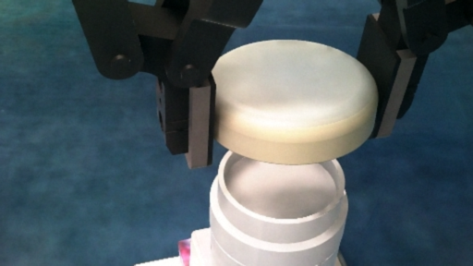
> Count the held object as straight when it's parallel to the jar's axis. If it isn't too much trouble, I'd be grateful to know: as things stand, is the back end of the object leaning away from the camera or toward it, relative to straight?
Away
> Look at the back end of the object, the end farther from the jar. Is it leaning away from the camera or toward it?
Away
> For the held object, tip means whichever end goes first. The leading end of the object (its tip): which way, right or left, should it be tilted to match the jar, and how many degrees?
Left, 3°
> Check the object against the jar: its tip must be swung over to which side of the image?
Left
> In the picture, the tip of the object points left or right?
right
